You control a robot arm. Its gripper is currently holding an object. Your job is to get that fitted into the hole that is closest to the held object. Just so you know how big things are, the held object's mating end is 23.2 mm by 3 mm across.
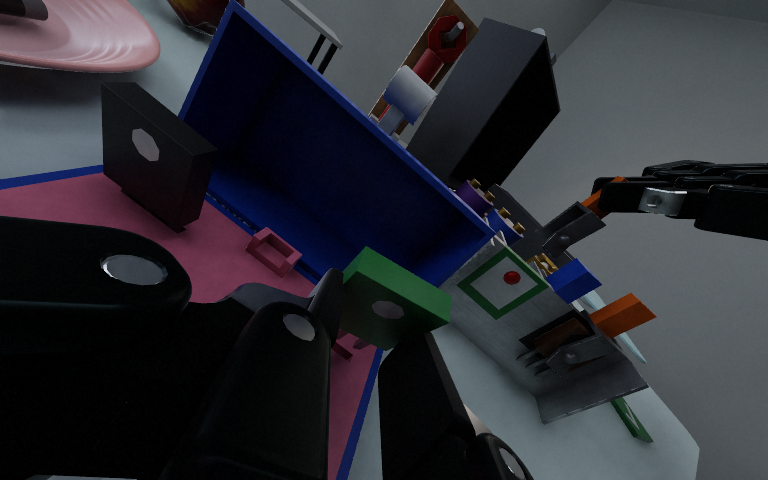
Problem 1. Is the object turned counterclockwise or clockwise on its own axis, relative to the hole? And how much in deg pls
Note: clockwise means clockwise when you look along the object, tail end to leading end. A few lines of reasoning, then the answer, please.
Across its leading end, its midline runs from [309, 326] to [355, 348]
Matched to the hole, that would run from [312, 321] to [354, 352]
So it's rolled about 11° counterclockwise
So: counterclockwise, 11°

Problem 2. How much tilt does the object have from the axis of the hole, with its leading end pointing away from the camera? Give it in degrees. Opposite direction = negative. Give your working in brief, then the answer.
If it were straight, the object would be seen about 41° from end-on
It's seen about 26° from end-on
Its tail end leans 41 - 26 = 15° toward the camera, so its leading end points away from the camera
So: 15
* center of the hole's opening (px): [328, 341]
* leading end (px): [333, 337]
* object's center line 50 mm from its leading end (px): [400, 290]
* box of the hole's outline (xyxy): [303, 321, 352, 361]
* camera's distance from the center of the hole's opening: 11.9 cm
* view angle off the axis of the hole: 39°
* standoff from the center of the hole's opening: 3.2 mm
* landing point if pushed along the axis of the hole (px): [329, 340]
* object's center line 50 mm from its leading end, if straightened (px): [413, 264]
